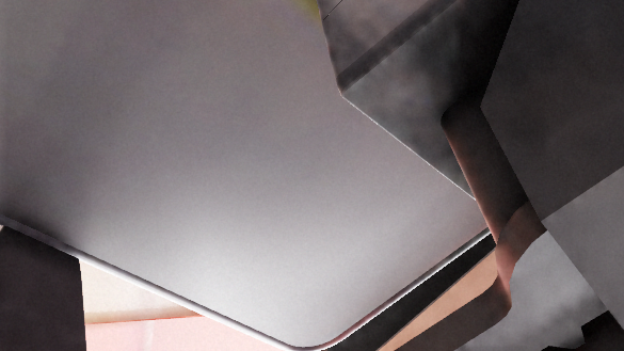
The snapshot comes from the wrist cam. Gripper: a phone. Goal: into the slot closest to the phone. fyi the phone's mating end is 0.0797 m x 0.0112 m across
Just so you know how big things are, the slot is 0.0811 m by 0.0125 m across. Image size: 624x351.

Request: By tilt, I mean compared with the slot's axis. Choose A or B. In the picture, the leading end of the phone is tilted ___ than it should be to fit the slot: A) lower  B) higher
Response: A
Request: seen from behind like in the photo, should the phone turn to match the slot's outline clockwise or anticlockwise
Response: anticlockwise
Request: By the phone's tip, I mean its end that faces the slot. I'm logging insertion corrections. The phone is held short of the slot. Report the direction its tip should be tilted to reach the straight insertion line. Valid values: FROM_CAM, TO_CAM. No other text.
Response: TO_CAM
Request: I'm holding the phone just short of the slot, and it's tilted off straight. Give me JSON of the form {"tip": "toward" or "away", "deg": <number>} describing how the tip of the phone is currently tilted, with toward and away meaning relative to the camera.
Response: {"tip": "away", "deg": 4}
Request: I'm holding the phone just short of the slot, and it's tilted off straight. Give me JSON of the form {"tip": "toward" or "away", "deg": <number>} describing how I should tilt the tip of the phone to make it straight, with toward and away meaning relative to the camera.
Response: {"tip": "toward", "deg": 4}
